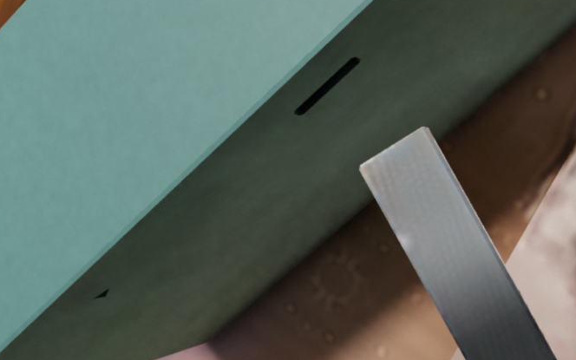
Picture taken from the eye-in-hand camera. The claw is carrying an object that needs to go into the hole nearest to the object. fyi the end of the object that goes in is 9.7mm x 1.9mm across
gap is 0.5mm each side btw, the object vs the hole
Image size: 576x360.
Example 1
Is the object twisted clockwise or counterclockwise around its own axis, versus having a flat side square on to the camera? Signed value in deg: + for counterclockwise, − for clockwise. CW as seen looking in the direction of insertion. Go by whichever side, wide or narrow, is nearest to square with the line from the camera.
15

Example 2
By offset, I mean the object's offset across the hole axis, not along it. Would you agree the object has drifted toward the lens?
Yes

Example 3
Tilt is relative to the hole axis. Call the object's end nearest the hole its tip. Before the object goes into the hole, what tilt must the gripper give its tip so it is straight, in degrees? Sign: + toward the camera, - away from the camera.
-8°

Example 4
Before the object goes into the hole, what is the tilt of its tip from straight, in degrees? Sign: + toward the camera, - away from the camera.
+8°

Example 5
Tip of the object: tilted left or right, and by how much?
Right by 8°

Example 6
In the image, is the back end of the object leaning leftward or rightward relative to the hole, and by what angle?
Leftward, 8°

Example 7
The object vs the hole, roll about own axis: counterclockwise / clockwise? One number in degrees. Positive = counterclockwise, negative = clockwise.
-1

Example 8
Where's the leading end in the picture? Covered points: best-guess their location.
(391, 145)

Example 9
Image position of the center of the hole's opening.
(327, 86)

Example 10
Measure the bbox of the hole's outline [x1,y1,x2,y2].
[294, 56, 360, 115]

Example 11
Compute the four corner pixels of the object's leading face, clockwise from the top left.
(355, 166), (424, 124), (428, 124), (360, 165)

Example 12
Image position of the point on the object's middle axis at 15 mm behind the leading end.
(454, 257)

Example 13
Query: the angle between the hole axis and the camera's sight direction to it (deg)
70

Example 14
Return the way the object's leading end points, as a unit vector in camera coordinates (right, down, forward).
[-0.49, -0.87, 0.00]

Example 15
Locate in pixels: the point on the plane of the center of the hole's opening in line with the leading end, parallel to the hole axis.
(333, 69)
